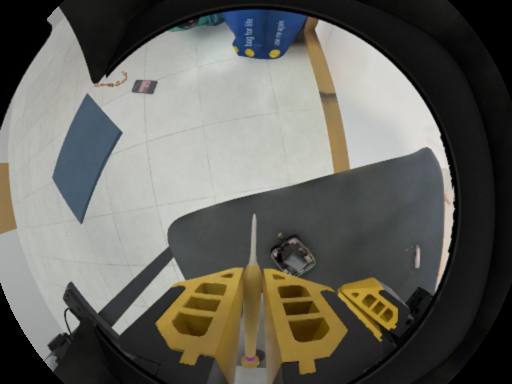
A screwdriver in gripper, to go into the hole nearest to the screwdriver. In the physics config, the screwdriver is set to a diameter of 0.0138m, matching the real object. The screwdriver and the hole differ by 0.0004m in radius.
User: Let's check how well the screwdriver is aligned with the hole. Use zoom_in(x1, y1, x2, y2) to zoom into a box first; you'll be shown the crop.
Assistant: zoom_in(190, 284, 290, 384)
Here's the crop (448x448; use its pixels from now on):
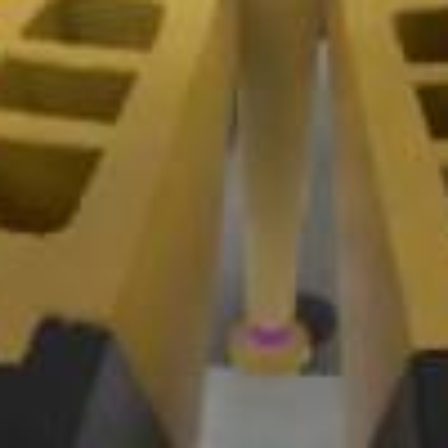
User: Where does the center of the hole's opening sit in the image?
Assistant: (297, 321)
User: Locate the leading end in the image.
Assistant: (269, 351)
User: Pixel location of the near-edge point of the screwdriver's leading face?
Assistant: (278, 381)
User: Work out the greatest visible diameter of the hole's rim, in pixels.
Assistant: 80 px
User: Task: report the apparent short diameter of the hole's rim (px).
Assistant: 59 px
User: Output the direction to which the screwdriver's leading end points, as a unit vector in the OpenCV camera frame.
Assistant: [-0.03, 0.98, 0.19]
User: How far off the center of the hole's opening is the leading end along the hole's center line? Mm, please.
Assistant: 3.4 mm
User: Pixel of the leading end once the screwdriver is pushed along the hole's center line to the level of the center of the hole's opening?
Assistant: (272, 359)
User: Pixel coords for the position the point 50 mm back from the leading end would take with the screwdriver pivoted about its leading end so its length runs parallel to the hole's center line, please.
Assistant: (213, 185)
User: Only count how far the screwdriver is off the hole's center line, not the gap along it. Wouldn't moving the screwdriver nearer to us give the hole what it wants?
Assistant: No
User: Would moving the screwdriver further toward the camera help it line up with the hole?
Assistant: No
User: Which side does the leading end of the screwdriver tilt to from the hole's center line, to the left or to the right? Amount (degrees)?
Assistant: Left, 8.6 degrees
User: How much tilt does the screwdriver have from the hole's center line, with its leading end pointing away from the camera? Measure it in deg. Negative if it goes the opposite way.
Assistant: 6.2
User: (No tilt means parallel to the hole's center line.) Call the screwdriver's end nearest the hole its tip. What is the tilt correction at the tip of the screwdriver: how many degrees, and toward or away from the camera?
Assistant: 6.2° toward the camera
